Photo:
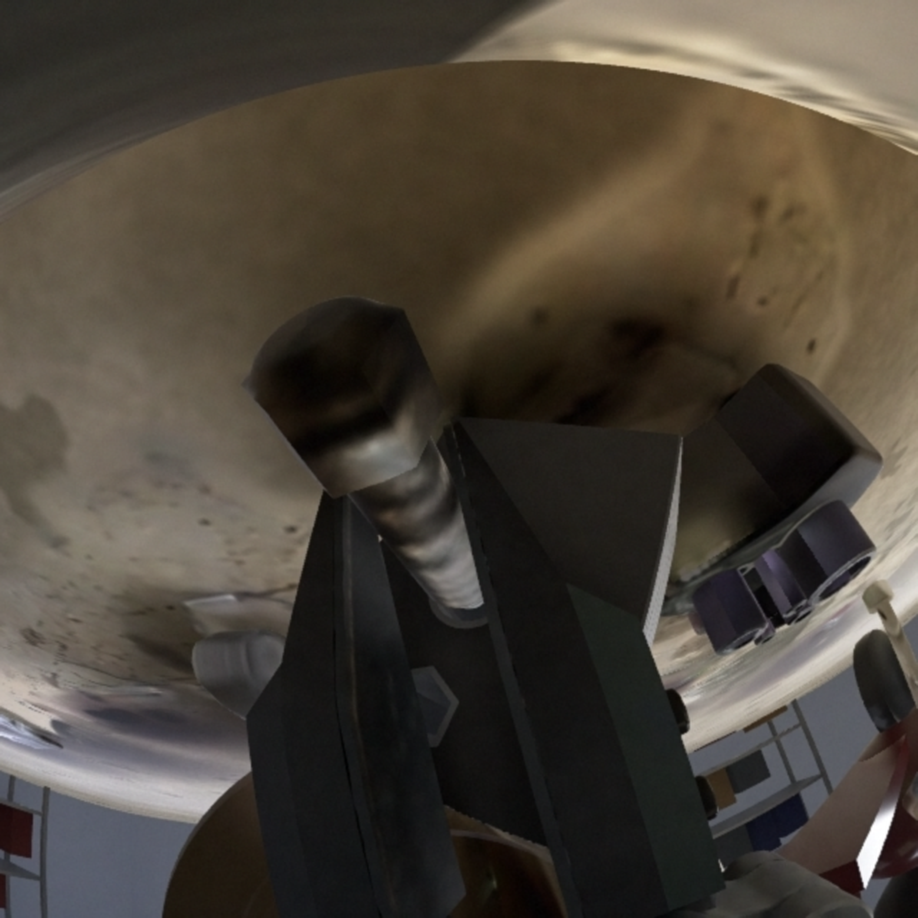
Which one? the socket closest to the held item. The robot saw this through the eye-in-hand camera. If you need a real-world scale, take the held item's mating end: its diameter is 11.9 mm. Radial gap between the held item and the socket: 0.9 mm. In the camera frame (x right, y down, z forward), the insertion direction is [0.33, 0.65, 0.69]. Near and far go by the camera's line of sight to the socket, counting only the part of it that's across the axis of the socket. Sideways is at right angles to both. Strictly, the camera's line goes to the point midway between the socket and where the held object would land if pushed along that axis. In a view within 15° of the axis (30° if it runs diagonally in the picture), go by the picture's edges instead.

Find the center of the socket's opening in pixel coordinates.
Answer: [470, 586]
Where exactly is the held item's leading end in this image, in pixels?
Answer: [473, 594]
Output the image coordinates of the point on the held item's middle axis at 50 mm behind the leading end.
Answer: [326, 362]
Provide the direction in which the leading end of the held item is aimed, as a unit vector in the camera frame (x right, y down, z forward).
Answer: [0.31, 0.66, 0.69]
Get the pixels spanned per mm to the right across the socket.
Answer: 5.5
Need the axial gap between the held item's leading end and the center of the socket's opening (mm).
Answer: 1.6 mm
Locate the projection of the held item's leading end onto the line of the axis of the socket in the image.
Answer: [467, 582]
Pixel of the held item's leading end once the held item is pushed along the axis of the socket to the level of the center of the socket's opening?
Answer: [475, 598]
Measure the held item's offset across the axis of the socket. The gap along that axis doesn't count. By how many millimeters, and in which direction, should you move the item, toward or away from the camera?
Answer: 2.7 mm away from the camera
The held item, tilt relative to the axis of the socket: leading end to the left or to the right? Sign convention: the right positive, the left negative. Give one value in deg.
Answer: -1.5
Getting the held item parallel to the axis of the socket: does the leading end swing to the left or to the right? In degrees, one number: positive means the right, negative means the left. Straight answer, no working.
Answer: 1.5
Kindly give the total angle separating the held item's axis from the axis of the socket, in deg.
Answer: 1.5 degrees
